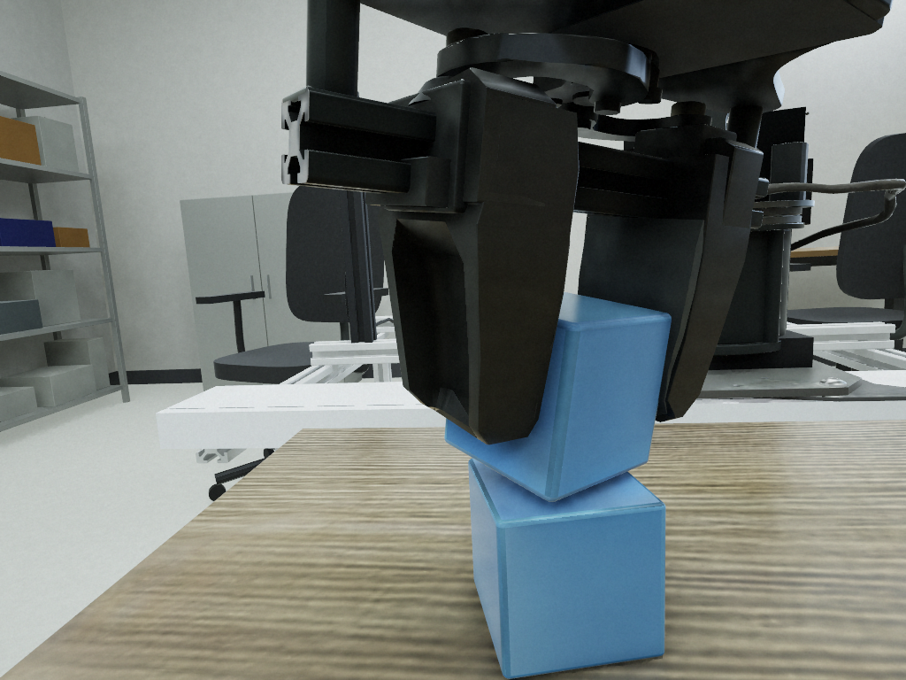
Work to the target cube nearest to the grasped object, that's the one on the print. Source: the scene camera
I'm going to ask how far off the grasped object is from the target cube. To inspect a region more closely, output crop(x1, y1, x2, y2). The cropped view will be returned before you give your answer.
crop(360, 150, 800, 590)
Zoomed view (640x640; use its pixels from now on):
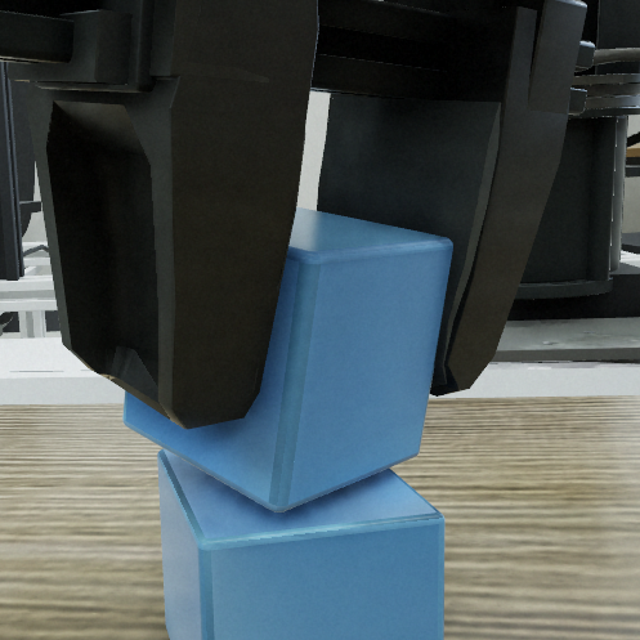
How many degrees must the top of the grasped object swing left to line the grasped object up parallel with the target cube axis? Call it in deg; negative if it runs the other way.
+8.1
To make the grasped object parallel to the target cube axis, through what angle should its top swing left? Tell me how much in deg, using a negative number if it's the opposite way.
+8.1
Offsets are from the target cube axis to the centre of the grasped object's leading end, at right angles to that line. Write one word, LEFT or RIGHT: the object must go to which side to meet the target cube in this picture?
RIGHT
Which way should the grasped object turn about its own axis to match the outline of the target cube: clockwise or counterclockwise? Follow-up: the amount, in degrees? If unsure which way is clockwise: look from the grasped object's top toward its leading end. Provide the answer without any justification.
32.2° clockwise
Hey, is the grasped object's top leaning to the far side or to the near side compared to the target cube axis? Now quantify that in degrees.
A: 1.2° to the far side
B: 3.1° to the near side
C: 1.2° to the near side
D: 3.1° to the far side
B
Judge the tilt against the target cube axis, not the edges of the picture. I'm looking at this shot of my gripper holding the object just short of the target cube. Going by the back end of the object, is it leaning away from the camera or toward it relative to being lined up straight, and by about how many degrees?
Toward the camera, 3.1°
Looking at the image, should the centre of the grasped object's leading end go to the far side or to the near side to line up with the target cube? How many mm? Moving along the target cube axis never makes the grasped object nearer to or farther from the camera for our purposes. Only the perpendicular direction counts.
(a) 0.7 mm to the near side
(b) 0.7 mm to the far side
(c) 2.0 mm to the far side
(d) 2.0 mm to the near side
d
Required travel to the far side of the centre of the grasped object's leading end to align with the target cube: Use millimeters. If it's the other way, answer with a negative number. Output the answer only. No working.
-2.0
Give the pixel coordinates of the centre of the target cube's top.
(285, 477)
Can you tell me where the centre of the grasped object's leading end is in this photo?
(268, 441)
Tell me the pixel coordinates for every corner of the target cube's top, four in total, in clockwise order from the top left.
(154, 447), (348, 428), (452, 515), (197, 544)
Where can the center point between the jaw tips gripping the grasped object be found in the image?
(285, 381)
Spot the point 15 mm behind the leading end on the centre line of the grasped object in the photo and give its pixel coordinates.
(281, 335)
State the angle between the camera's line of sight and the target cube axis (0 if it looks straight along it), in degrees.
66.9
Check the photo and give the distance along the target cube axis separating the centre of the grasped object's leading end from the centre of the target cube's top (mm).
4.1
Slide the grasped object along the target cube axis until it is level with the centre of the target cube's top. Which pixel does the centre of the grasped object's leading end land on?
(269, 470)
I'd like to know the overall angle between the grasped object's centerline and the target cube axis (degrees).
8.7
